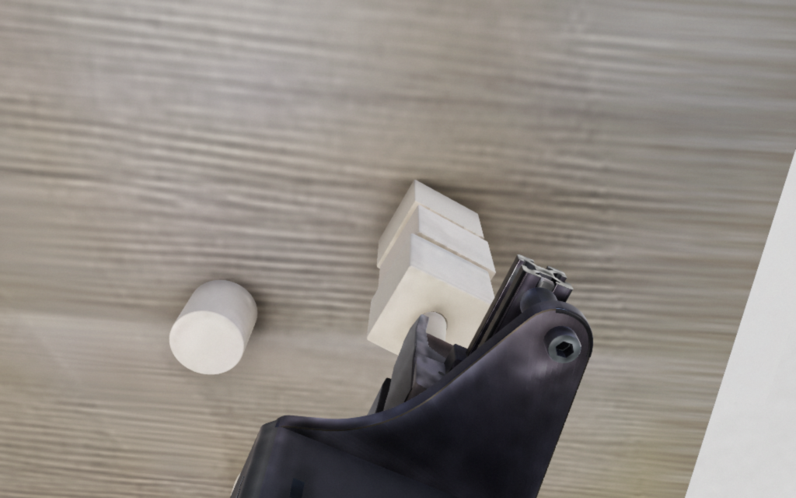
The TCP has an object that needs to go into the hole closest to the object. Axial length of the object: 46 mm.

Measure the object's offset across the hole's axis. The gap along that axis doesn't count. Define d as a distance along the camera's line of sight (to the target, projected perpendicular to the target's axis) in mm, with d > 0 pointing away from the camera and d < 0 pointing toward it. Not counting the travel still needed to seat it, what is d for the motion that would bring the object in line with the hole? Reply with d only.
2.5
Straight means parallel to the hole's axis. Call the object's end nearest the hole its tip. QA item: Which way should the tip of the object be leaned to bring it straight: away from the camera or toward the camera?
The tip should be leaned 6° toward the camera.
